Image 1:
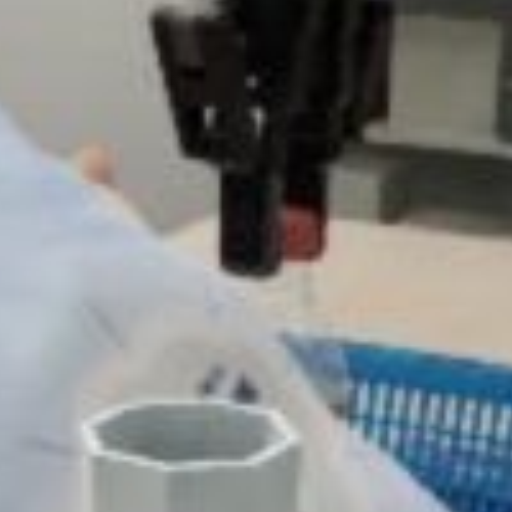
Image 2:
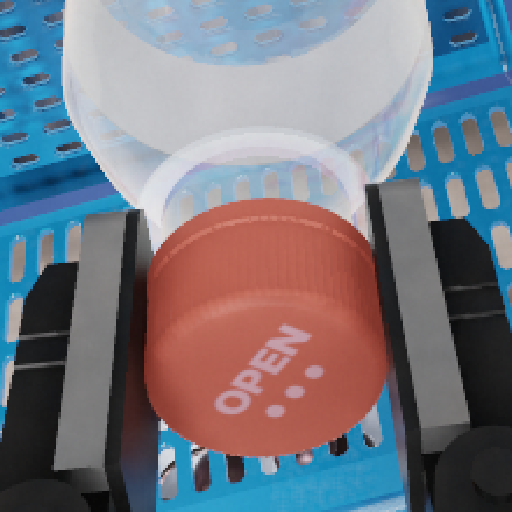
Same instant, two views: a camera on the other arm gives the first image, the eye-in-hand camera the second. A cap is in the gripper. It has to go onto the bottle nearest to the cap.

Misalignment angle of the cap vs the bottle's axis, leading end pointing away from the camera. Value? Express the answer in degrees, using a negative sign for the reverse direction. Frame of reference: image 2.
-1
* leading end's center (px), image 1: [275, 252]
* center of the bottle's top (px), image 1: [274, 276]
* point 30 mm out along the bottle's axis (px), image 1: [276, 197]
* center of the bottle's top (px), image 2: [257, 229]
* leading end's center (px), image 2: [263, 283]
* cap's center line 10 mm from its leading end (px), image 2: [266, 348]
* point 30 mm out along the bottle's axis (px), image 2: [268, 425]
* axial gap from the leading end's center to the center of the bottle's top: 9 mm
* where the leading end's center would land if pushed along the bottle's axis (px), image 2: [260, 230]
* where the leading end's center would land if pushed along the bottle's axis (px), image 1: [275, 276]
